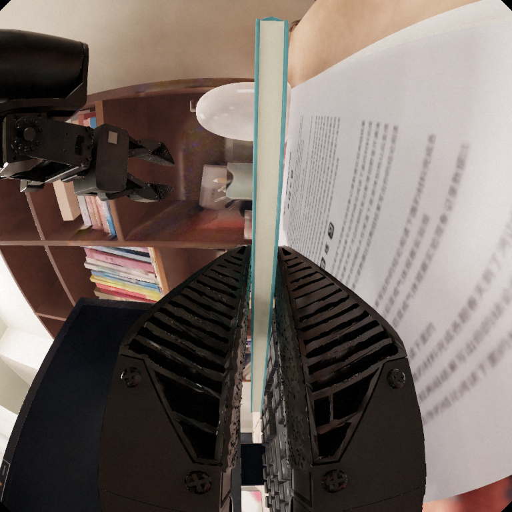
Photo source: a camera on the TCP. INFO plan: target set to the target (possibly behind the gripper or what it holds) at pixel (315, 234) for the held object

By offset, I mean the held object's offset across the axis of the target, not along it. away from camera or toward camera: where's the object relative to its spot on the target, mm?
away from camera, 12.6 mm

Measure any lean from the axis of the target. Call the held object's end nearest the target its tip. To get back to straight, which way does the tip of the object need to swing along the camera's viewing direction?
Away from the camera

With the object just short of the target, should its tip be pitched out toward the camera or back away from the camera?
Back away from the camera

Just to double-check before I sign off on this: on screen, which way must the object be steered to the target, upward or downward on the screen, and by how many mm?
Downward, 22.3 mm

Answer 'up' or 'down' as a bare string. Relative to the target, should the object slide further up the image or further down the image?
down
